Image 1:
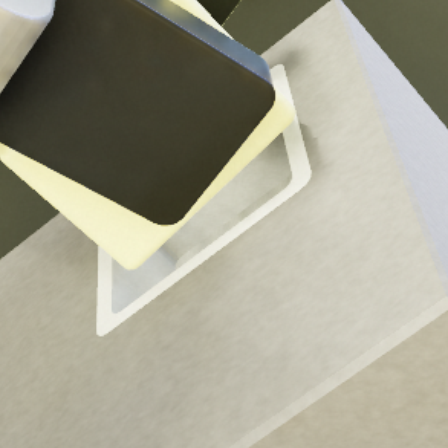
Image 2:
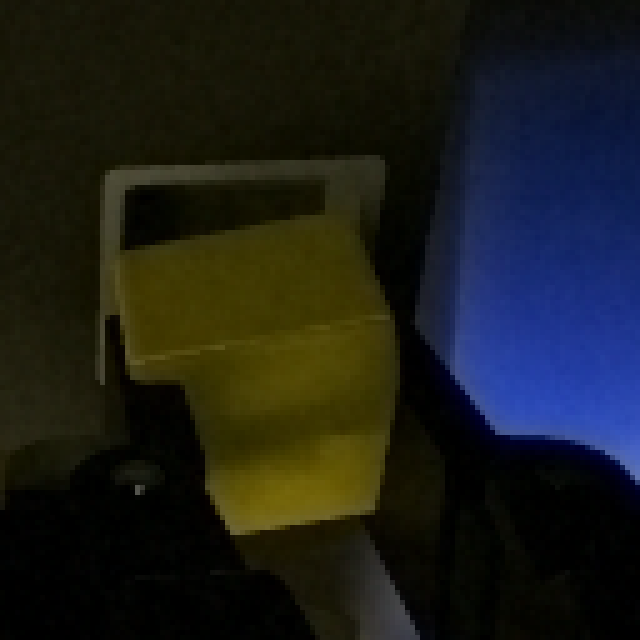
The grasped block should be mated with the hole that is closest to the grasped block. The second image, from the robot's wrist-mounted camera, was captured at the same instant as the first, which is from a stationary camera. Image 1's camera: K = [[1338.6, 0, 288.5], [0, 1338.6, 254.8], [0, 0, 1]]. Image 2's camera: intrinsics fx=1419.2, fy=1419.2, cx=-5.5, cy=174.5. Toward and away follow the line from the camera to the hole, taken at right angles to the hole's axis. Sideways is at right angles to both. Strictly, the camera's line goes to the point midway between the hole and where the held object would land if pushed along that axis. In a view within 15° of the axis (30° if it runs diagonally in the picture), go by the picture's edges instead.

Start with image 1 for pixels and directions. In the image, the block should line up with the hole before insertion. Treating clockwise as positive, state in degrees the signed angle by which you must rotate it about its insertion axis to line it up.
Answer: +12°

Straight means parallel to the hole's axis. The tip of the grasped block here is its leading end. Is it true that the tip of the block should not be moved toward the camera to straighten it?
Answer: No

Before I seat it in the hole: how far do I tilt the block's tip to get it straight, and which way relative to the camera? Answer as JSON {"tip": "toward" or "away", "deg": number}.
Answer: {"tip": "toward", "deg": 3}

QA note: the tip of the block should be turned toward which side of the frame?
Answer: Left

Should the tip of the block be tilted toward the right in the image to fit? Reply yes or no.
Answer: no

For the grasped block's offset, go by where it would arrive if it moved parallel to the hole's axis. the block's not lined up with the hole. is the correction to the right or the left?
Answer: to the left

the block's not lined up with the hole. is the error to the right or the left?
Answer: to the right
